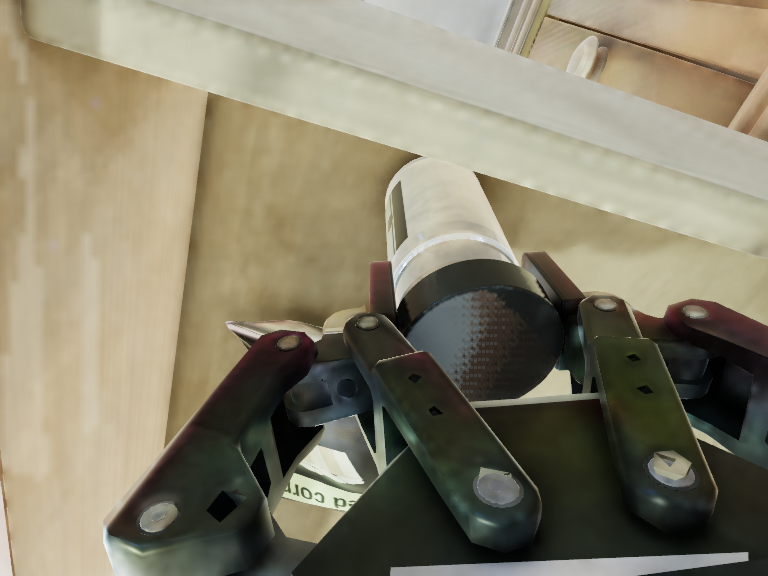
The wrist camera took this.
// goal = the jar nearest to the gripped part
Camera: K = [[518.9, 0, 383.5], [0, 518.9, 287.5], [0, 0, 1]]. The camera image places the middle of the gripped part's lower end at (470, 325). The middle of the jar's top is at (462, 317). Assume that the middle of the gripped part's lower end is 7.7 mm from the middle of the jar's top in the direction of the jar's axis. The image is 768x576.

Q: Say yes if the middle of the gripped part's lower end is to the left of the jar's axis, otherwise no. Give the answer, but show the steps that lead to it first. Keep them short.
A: Leading end at (470, 325), jar at (462, 317)
Gap along the axis ≈ 7.7 mm
Pushed straight on, it lands at (466, 309)
Its miss has a component of 5.6 px to the right
Scale that way ≈ 3.42 px/mm
Offset = 5.6 / 3.42 = 1.6 mm
Final answer: no
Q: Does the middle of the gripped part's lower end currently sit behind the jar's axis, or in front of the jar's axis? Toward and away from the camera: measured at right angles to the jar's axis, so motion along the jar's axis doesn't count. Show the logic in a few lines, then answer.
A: Leading end at (470, 325), jar at (462, 317)
Gap along the axis ≈ 7.7 mm
Pushed straight on, it lands at (466, 309)
Its miss has a component of 6.6 px toward the viewer
Scale that way ≈ 2.75 px/mm
Offset = 6.6 / 2.75 = 2.4 mm
Final answer: in front
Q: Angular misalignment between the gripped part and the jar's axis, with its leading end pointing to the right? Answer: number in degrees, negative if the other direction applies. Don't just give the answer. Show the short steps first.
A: Leading end at (470, 325)
10 mm back along its center line: (478, 349)
If it were straight, that would be at (476, 347)
The difference has a component of 2.4 px to the right
At about 3.81 px/mm, that's 2.4 / 3.81 = 0.6 mm
Its tail end leans asin(0.6 / 10) = 3° that way, so its leading end points to the left
Final answer: -3
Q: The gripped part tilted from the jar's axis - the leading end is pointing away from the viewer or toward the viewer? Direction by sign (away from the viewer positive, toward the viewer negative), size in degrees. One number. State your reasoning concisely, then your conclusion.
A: Leading end at (470, 325)
10 mm back along its center line: (478, 349)
If it were straight, that would be at (476, 347)
The difference has a component of 2.2 px away from the viewer
At about 2.92 px/mm, that's 2.2 / 2.92 = 0.8 mm
Its tail end leans asin(0.8 / 10) = 5° that way, so its leading end points toward the viewer
Final answer: -5
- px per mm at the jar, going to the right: 3.4
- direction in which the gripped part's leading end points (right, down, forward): [-0.09, -0.58, 0.81]
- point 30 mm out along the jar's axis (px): (479, 387)
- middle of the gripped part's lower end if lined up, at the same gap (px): (466, 333)
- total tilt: 6°
